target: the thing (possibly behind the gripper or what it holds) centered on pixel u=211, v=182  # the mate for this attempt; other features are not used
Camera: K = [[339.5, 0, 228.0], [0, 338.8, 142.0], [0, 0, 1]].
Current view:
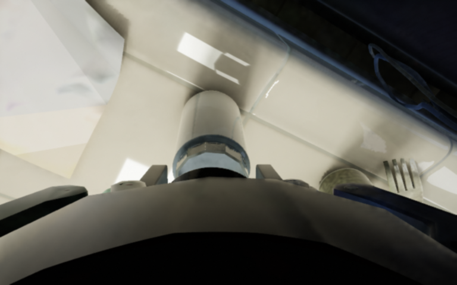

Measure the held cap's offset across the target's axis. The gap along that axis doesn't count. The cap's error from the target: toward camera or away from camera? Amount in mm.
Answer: Toward camera, 7.1 mm.

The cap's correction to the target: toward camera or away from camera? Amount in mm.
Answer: Away from camera, 7.1 mm.
